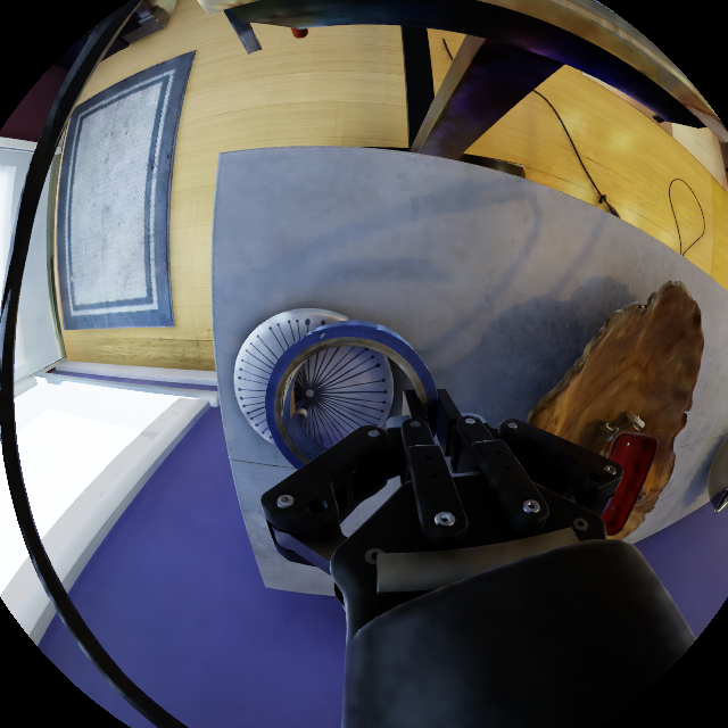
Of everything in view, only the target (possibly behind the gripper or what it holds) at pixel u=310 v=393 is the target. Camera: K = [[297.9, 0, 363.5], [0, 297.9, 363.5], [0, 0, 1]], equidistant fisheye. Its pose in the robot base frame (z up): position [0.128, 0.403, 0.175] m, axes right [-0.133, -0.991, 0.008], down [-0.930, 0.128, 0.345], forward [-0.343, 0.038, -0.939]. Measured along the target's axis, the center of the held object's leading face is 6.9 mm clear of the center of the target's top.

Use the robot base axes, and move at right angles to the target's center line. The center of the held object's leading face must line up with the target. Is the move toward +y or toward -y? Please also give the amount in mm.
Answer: +y, 26.3 mm
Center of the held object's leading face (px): [352, 399]
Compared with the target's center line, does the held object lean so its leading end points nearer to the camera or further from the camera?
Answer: Further
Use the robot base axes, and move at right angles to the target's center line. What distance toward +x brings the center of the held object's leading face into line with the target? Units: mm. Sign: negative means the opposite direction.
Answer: +4.4
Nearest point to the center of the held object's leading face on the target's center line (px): [308, 398]
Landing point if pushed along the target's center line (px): [352, 394]
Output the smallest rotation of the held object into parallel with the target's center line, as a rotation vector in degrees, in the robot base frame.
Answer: [0, -6, 0]
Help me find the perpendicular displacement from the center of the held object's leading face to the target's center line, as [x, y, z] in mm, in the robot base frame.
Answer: [4.4, 26.3, 0.0]
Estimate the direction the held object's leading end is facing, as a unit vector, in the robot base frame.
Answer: [-0.11, 0.00, -0.99]
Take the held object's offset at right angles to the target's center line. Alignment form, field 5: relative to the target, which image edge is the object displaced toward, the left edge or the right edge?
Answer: Right edge
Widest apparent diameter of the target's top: 162 px
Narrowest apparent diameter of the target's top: 144 px
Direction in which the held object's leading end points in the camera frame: [0.00, -0.24, 0.97]
